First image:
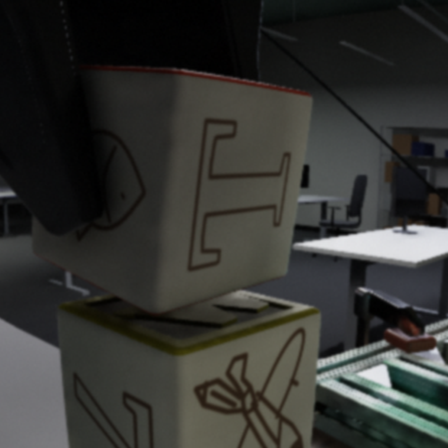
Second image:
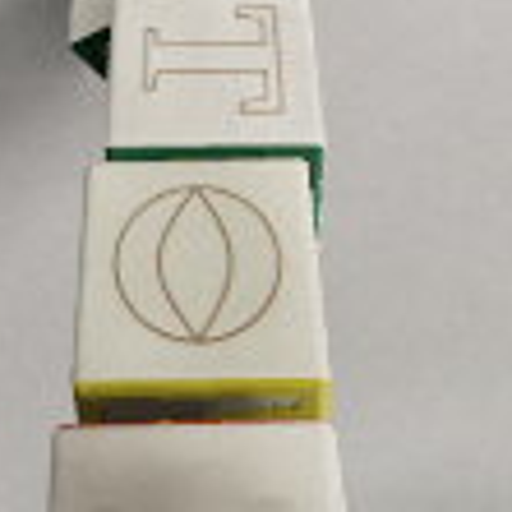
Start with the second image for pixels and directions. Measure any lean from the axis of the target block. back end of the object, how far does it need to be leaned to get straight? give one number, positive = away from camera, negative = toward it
-9°
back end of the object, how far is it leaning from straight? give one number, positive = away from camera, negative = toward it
+9°
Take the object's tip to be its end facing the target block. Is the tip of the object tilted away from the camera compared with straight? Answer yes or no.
no
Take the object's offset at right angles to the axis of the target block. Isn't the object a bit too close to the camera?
Yes
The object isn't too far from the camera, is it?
No, it isn't.
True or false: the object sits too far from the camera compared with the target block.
False
